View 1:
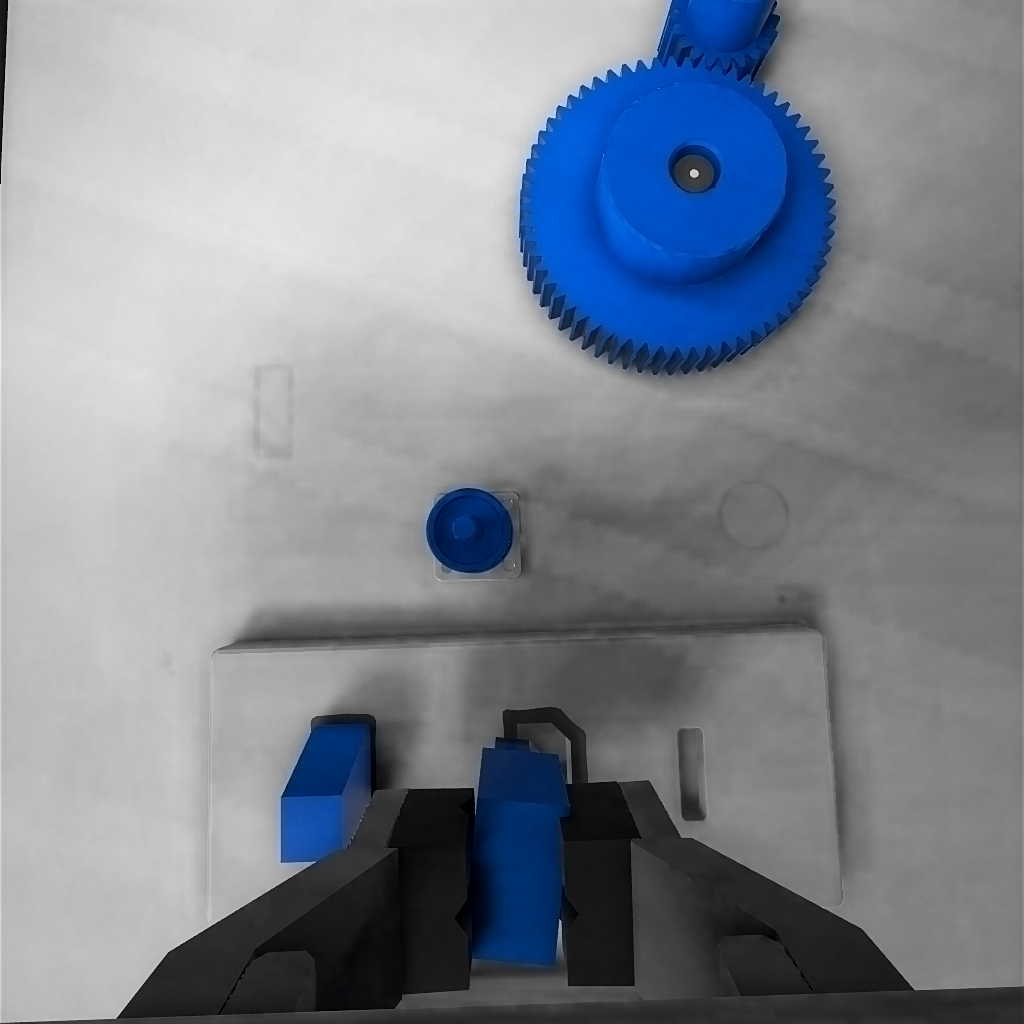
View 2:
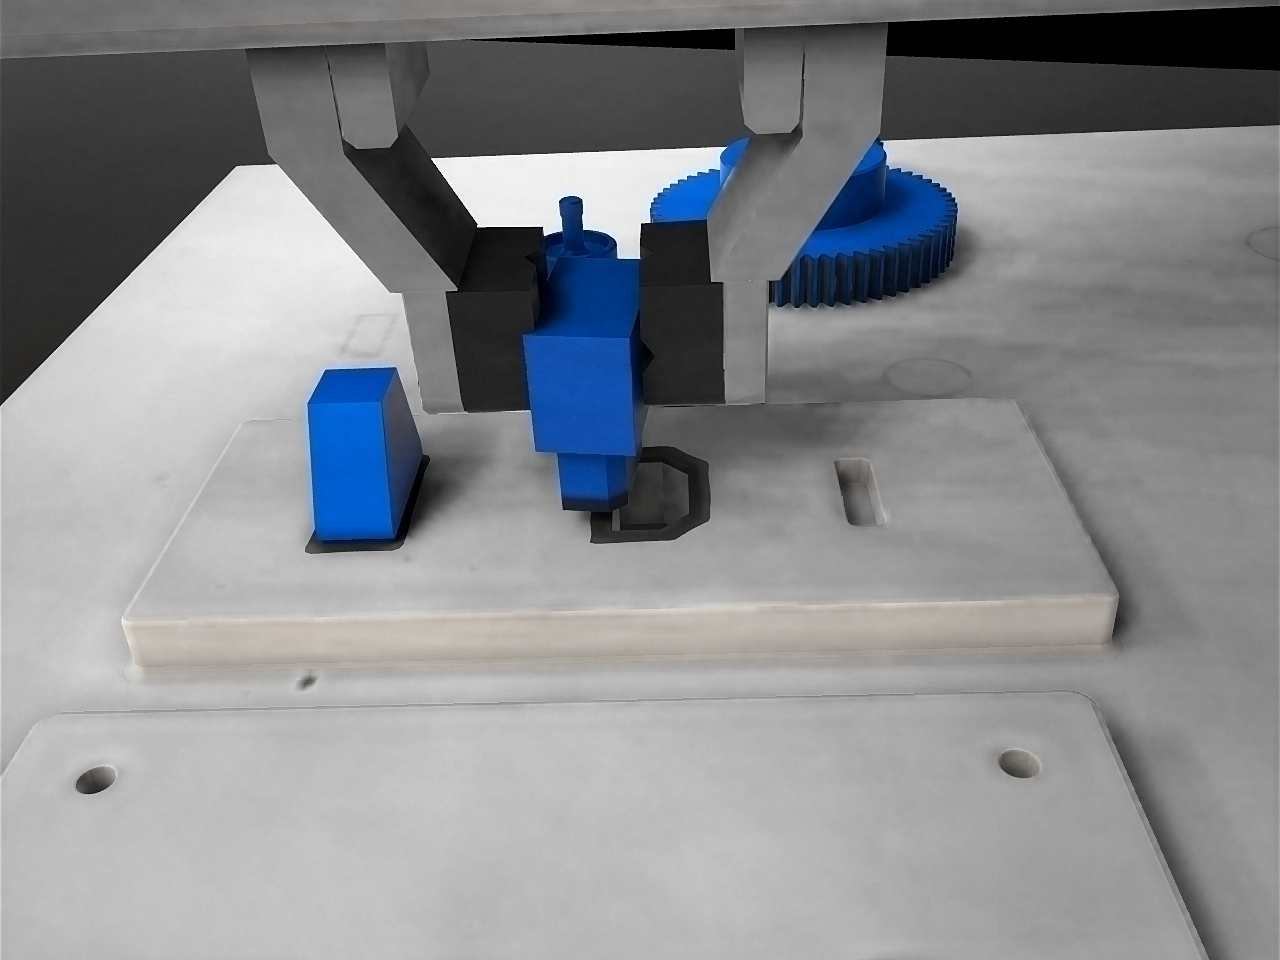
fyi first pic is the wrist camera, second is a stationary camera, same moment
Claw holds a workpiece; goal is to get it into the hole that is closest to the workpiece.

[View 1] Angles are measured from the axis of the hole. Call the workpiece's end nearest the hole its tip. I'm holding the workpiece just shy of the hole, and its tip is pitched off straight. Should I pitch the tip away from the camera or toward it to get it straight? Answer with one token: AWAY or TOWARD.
AWAY
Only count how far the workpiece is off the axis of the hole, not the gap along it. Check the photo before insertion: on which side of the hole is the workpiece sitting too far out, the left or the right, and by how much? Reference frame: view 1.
The left, 5.9 mm
